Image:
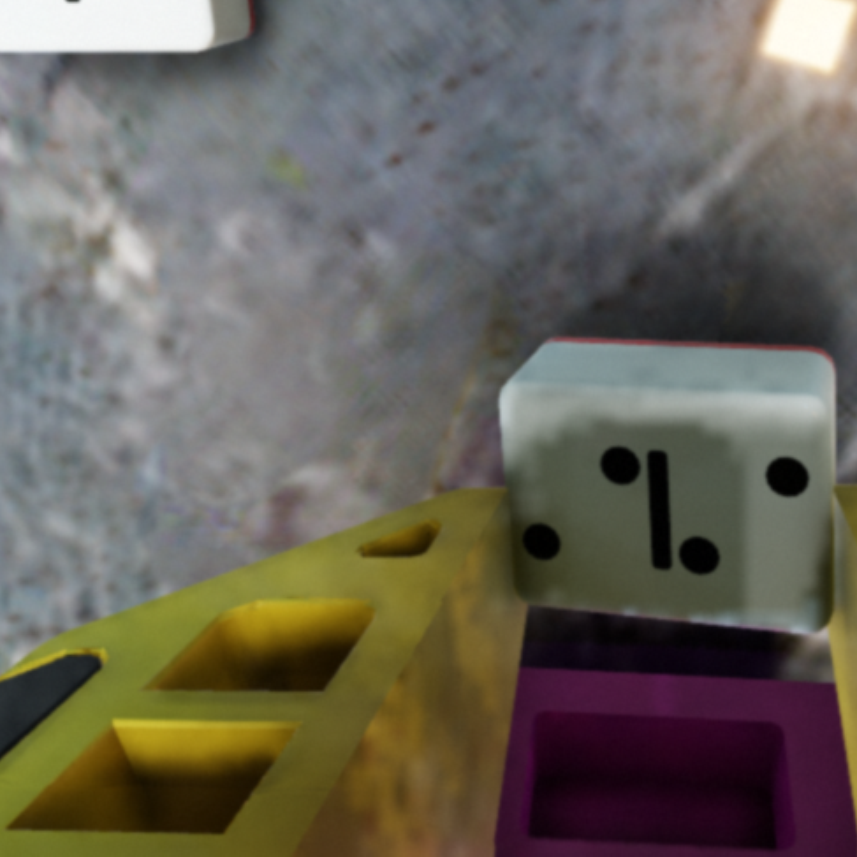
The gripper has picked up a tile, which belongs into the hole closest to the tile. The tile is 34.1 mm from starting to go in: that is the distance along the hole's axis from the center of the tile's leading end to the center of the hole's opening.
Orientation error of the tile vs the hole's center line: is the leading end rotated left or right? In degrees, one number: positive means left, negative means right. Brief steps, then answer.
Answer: Leading end at (678, 581)
20 mm back along its center line: (670, 380)
If it were straight, that would be at (693, 418)
The difference has a component of 27.1 px left
At about 11.41 px/mm, that's 27.1 / 11.41 = 2.4 mm
Its back end leans asin(2.4 / 20) = 7° that way, so its leading end points right
Final answer: -7
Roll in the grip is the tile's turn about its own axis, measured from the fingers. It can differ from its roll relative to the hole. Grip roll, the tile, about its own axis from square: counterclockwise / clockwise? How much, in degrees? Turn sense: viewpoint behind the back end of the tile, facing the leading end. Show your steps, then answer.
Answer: Across its leading end, its midline runs from (534, 567) to (833, 596)
Square in the fingers, that would run from (528, 582) to (831, 581)
So it's rolled about 9° clockwise
Final answer: clockwise, 9 deg
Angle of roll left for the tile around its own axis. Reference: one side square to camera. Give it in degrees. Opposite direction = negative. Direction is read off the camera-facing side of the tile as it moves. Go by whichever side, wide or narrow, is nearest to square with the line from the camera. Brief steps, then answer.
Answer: Across its leading end, its midline runs from (534, 567) to (833, 596)
Square to the camera, that would run from (527, 586) to (830, 577)
So it's rolled about 12° left
Final answer: 12
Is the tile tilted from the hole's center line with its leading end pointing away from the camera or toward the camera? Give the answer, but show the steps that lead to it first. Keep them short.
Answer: If it were straight, the tile would be seen about 40° from end-on
It's seen about 57° from end-on
Its back end leans 57 - 40 = 17° away from the camera, so its leading end points toward the camera
Final answer: toward
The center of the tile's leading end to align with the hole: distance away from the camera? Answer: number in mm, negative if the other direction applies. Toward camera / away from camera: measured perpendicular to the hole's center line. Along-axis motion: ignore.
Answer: 1.8
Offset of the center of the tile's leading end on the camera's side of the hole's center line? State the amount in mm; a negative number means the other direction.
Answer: 1.8
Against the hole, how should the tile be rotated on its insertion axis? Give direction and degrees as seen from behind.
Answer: Anticlockwise 12°
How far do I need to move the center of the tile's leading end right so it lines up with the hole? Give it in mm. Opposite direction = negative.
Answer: -0.3
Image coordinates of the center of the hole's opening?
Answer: (658, 776)
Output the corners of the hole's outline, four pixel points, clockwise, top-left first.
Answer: (534, 710), (782, 722), (797, 850), (517, 836)
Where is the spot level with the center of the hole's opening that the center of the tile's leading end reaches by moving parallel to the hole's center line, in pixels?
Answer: (658, 792)
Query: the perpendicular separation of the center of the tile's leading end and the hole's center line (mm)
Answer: 1.8 mm
